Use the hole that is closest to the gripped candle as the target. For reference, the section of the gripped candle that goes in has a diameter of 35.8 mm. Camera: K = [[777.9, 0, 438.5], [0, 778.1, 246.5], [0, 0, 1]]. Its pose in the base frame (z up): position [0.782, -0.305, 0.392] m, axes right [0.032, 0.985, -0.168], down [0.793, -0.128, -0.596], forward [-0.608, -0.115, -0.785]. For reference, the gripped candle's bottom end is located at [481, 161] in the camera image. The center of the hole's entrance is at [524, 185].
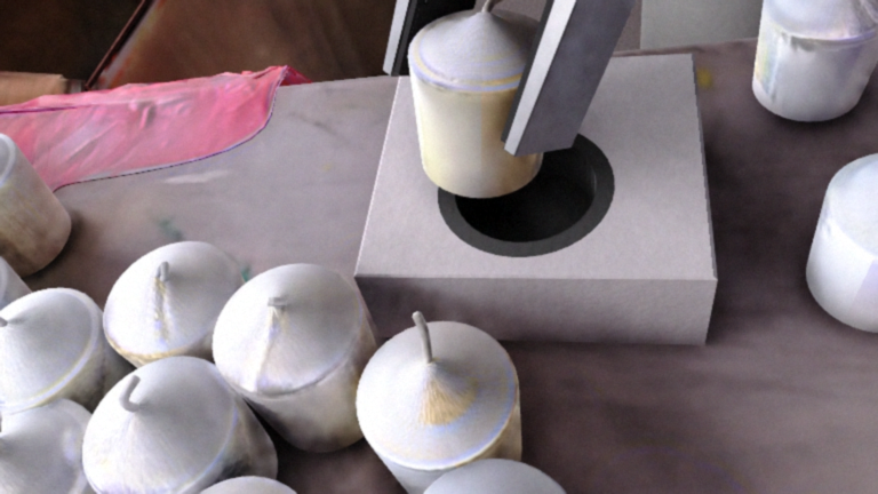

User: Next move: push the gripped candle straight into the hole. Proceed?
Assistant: No. Swing the gripped candle's back end 7° left and 5° closer to the camera, pivoting on its bottom. Move the gripped candle 11 mm right and 9 mm closer to the camera. Then slide it straight in.

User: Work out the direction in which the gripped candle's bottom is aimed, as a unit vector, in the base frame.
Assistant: [0.09, -0.12, -0.99]

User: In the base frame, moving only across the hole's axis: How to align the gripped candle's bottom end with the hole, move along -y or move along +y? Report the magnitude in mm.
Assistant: +y, 11 mm

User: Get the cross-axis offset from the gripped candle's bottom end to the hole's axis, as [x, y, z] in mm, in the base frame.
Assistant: [8.2, 11.1, 0.0]

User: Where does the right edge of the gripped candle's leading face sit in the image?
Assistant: [539, 157]

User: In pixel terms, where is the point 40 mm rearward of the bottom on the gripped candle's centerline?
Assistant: [480, 39]

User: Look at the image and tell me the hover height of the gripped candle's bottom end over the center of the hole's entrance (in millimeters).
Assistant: 4 mm

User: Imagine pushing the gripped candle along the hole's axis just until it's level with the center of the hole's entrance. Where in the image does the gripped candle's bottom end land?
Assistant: [483, 170]

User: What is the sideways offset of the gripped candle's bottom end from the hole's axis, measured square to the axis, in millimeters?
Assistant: 14 mm
